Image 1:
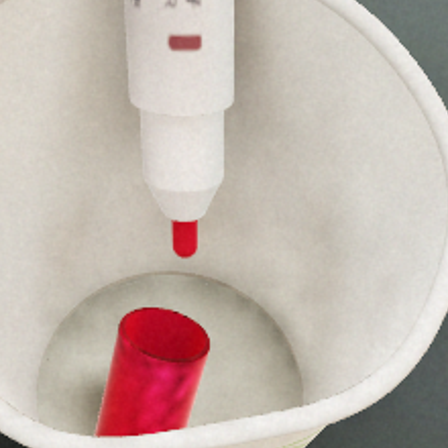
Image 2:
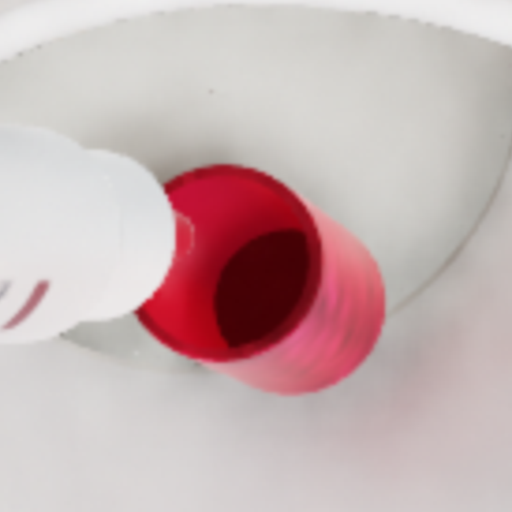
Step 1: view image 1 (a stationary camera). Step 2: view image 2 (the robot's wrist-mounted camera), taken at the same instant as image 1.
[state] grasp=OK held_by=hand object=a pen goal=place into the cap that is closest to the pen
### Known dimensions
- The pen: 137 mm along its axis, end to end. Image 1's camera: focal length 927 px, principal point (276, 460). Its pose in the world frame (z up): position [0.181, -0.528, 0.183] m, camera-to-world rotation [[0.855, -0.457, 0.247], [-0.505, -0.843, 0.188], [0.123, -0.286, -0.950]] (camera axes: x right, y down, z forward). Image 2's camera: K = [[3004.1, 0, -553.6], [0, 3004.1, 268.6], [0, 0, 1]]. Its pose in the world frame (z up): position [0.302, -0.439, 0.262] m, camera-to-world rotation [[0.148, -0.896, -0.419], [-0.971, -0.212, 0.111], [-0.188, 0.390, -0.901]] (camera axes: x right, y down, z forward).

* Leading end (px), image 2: (176, 236)
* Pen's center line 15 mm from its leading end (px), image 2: (83, 234)
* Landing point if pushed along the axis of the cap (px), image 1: (165, 333)
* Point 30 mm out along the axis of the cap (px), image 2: (131, 210)
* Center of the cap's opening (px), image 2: (220, 262)
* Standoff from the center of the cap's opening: 15.1 mm
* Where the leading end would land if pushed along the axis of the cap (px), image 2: (218, 261)
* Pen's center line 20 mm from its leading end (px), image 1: (182, 128)
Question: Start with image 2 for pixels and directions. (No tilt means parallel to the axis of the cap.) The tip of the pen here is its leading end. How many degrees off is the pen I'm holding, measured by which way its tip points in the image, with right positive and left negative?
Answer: 13°
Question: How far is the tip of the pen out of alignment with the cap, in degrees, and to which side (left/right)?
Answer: 13 degrees, right
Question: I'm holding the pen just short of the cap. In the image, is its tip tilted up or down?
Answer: Up
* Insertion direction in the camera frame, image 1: [-0.28, 0.72, 0.63]
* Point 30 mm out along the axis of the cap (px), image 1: (208, 168)
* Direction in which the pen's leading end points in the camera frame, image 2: [0.62, 0.00, 0.78]
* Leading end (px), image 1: (185, 255)
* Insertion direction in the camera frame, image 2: [0.43, 0.12, 0.89]
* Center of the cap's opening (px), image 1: (165, 333)
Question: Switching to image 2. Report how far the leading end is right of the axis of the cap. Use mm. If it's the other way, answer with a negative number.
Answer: -0.1
